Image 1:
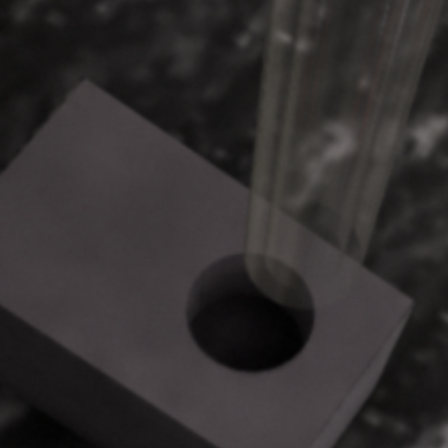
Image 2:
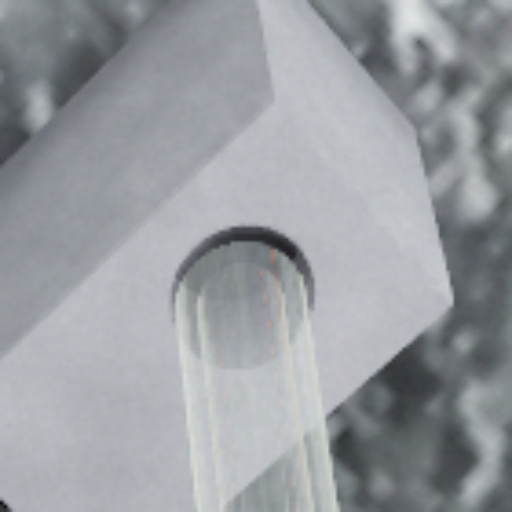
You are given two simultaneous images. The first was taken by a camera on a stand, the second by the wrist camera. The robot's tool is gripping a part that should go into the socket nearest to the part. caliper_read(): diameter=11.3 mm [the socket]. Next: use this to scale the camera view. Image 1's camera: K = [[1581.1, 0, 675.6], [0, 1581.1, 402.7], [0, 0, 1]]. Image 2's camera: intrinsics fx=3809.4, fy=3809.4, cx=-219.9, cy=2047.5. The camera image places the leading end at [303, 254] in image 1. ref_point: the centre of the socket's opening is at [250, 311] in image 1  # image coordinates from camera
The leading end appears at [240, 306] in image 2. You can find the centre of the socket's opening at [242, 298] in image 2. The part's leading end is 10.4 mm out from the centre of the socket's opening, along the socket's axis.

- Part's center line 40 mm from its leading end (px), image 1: [348, 34]
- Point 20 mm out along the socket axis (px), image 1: [264, 235]
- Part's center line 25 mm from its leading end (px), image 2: [261, 471]
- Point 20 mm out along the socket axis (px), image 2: [260, 420]
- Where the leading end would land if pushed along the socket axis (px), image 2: [230, 245]
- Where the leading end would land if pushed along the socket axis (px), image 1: [294, 292]
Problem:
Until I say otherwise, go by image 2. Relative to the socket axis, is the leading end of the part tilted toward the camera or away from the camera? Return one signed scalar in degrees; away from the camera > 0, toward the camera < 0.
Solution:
-1
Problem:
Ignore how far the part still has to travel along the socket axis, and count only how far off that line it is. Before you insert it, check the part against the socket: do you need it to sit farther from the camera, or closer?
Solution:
Farther
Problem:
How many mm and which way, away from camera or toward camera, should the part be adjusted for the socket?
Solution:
4.3 mm away from the camera.
